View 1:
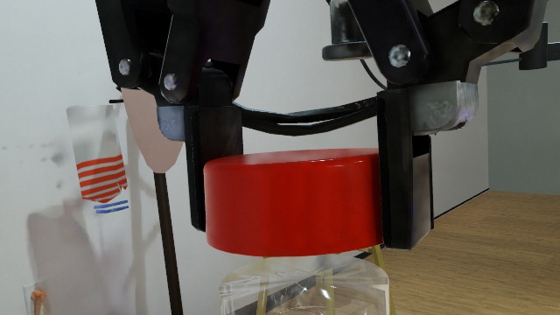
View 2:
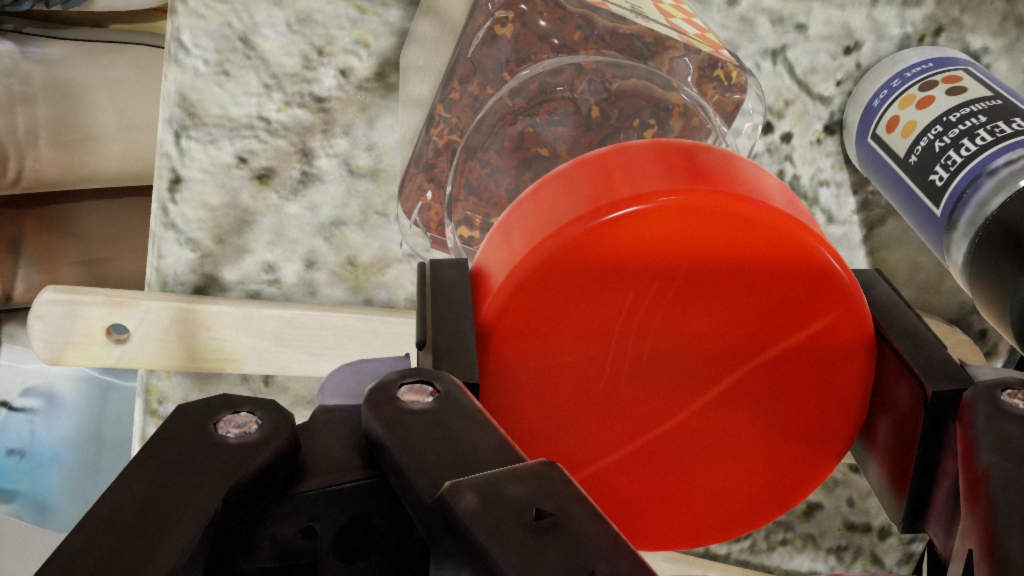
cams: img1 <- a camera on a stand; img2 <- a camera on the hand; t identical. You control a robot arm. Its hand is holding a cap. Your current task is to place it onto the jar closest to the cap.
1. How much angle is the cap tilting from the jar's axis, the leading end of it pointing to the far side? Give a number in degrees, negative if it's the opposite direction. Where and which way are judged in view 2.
4
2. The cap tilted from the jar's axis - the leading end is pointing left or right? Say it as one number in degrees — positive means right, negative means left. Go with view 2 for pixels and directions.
0
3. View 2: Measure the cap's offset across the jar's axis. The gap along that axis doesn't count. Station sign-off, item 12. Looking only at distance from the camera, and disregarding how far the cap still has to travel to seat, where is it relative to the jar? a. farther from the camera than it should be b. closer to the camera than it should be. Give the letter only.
a
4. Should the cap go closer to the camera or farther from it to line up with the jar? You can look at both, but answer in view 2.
Closer
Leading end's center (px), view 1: [305, 231]
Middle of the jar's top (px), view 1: [302, 279]
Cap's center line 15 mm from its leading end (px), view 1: [302, 179]
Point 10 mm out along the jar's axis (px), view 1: [300, 246]
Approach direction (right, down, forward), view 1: [0.07, 0.99, 0.13]
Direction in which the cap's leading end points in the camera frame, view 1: [0.06, 1.00, 0.06]
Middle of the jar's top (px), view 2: [609, 252]
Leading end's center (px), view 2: [647, 316]
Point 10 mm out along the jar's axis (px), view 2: [619, 282]
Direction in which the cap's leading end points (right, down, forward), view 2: [-0.05, -0.42, 0.91]
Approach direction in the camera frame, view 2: [-0.07, -0.48, 0.88]
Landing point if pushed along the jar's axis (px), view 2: [629, 268]
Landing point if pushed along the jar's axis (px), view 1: [309, 284]
